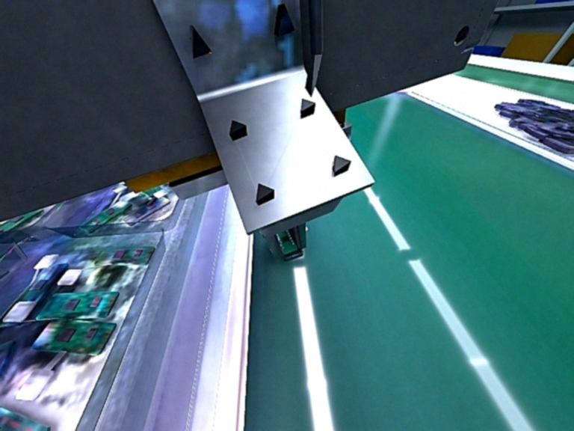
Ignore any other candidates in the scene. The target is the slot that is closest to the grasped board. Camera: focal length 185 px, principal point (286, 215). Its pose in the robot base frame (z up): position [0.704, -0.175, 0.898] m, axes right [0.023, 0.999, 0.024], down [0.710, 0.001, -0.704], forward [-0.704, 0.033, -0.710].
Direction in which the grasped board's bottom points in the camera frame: [0.18, 0.69, 0.70]
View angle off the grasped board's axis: 39.5°
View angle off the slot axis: 37.5°
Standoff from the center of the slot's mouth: 0.006 m
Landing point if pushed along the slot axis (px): (284, 242)
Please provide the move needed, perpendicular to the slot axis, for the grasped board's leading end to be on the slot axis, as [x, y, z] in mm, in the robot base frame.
[-3.1, 1.7, 0.0]
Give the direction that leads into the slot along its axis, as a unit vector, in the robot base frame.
[0.00, 0.00, -1.00]
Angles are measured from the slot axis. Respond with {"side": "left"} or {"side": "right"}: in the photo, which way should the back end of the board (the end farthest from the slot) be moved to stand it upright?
{"side": "right"}
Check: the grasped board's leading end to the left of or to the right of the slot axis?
Left
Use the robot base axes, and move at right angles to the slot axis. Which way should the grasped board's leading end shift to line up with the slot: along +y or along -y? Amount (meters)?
0.002 m +y
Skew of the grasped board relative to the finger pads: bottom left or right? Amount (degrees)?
Hard to tell from this view: probably between 31.0° left and 25.0° right. A closer look or another angle would help.
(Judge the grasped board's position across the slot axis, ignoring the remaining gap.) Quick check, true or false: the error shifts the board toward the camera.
True
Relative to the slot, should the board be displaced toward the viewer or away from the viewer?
Away from the viewer
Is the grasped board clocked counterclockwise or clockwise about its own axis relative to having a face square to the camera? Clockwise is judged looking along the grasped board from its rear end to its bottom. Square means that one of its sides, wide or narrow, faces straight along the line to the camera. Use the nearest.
Counterclockwise
